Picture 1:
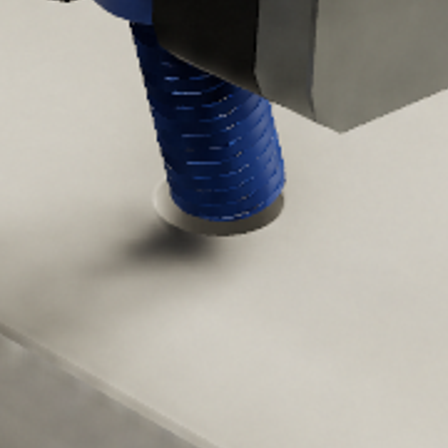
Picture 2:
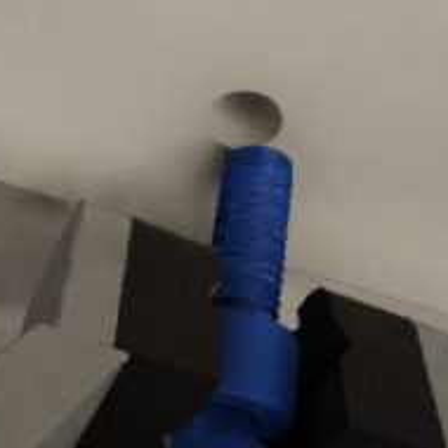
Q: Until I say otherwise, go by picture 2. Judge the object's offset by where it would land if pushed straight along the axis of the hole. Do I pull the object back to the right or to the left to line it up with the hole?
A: left

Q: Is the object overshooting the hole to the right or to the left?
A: right

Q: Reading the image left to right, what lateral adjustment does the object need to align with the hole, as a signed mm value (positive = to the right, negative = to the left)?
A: -2 mm

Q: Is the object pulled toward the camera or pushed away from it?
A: pushed

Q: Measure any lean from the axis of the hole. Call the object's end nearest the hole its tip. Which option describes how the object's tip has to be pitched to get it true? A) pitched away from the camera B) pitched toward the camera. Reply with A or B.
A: A

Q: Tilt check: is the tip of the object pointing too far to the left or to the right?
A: right

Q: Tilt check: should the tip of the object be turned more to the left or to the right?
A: left
